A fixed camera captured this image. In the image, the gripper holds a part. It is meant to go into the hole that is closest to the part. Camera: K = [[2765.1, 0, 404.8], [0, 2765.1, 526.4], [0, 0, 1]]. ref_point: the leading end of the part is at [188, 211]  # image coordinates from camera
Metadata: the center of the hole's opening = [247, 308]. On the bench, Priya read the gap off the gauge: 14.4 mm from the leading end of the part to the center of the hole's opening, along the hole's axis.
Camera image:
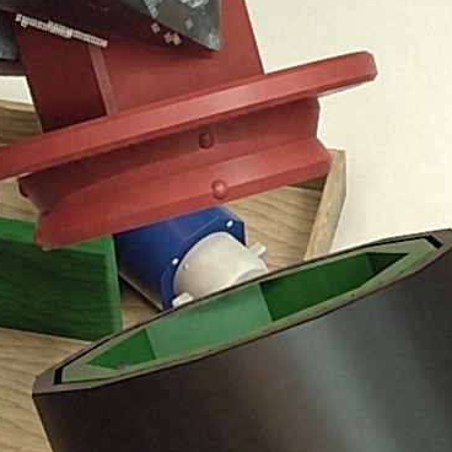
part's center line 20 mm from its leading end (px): [146, 63]
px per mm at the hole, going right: 7.6
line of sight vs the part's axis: 89°
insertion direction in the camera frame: [0.33, 0.92, 0.22]
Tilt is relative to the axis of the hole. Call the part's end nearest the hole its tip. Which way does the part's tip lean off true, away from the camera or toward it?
Toward
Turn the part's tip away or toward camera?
away
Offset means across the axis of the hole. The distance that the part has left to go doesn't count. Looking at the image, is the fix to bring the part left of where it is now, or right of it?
The fix is to bring it right.
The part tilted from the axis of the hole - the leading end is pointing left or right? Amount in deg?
left, 4°
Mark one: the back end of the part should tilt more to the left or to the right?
left
